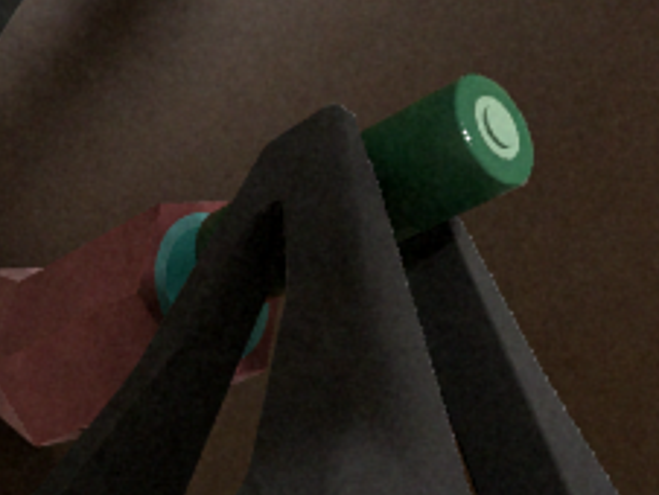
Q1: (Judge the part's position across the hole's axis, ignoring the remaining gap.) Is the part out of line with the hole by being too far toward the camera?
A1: No
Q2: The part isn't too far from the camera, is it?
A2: Yes, it is.
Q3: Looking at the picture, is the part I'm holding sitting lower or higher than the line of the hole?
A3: higher
